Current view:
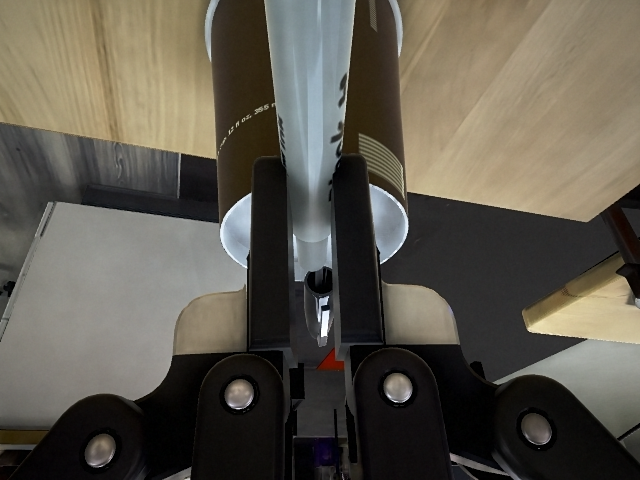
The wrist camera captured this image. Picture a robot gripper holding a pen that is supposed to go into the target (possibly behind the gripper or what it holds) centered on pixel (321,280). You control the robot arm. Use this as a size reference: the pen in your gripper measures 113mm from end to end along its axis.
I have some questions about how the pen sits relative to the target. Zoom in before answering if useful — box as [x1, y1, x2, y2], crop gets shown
[240, 160, 390, 310]
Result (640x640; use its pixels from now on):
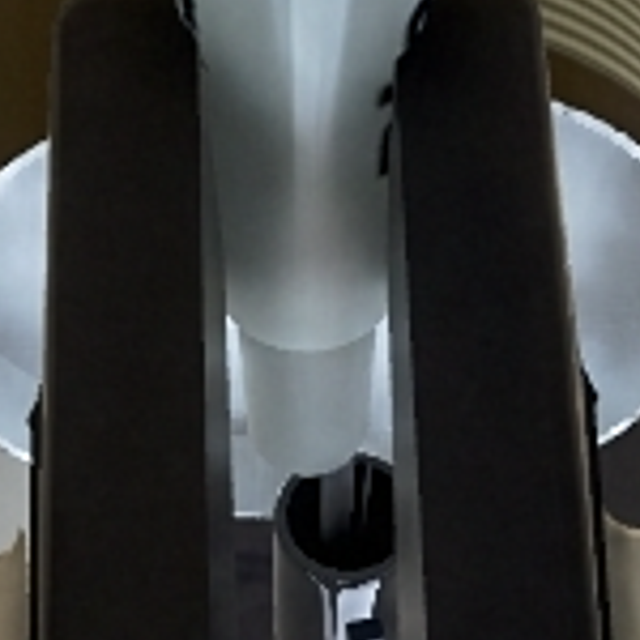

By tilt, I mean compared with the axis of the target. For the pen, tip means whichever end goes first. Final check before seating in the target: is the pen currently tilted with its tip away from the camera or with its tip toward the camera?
It is tilted with its tip 11° away from the camera.

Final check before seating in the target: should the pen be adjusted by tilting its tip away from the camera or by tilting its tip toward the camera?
It should be adjusted by tilting its tip 11° toward the camera.

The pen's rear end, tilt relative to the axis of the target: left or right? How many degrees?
0 degrees

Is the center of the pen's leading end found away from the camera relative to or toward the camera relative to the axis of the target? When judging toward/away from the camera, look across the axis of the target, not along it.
toward

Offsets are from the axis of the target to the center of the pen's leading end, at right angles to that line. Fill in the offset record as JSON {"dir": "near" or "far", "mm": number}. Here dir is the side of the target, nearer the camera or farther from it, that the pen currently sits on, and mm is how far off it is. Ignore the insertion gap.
{"dir": "near", "mm": 2.7}

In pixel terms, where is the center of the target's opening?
(348, 514)

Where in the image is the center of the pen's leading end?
(307, 418)

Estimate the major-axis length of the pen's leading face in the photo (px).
123

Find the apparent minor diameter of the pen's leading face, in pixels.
114

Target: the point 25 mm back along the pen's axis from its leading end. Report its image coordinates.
(306, 271)

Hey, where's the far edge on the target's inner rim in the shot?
(350, 459)

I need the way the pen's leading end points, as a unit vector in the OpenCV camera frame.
[-0.01, 0.39, 0.92]

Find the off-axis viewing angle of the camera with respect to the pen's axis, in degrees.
21

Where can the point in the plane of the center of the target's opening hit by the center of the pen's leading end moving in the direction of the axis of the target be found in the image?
(305, 541)
